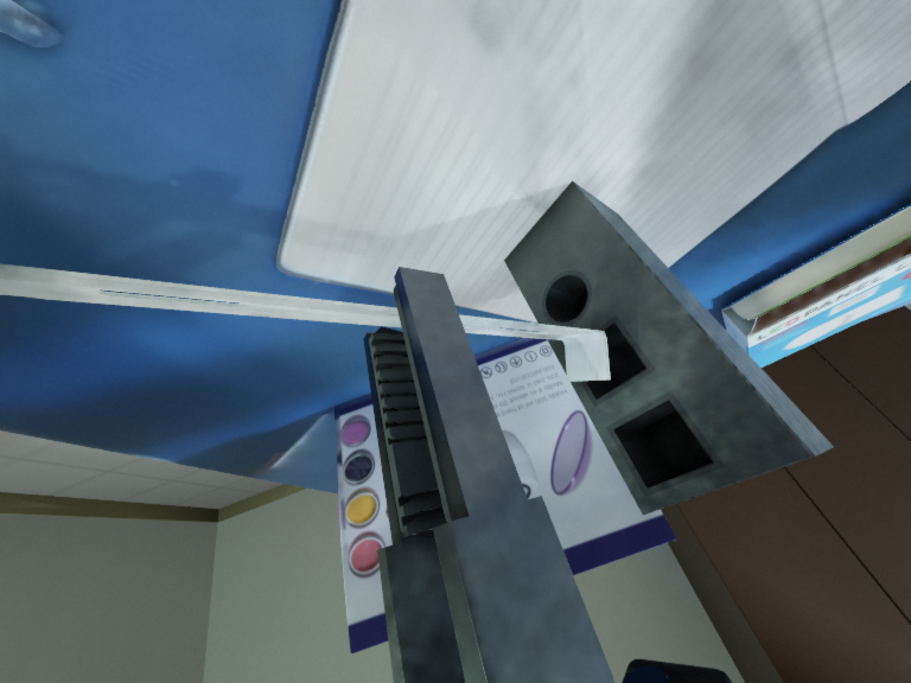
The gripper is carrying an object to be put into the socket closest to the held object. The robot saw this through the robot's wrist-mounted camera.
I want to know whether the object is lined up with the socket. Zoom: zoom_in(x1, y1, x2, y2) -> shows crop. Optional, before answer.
zoom_in(460, 210, 730, 480)
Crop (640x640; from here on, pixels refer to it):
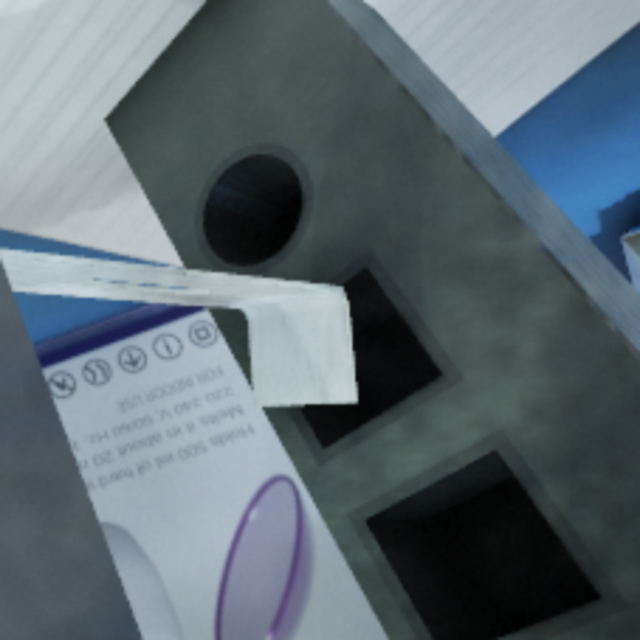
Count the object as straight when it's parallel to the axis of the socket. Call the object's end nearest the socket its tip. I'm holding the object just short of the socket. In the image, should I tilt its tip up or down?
Down
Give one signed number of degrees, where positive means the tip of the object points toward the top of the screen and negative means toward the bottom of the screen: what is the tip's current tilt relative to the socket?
5
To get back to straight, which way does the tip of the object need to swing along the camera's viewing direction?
Away from the camera
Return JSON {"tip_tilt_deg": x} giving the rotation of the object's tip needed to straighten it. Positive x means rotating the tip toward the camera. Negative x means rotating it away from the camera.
{"tip_tilt_deg": -6}
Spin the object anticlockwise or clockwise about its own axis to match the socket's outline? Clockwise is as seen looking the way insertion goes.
anticlockwise
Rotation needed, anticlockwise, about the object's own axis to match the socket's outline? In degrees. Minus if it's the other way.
30
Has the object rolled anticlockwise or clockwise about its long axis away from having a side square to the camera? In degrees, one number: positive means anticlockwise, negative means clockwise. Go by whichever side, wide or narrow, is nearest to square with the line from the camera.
8
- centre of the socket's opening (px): (344, 358)
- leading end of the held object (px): (299, 349)
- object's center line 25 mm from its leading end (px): (188, 344)
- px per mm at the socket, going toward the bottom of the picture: 5.8
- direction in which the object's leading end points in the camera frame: [0.86, 0.05, 0.52]
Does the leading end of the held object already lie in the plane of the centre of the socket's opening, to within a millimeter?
no
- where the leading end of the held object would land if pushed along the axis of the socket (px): (340, 357)
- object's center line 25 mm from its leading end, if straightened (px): (204, 331)
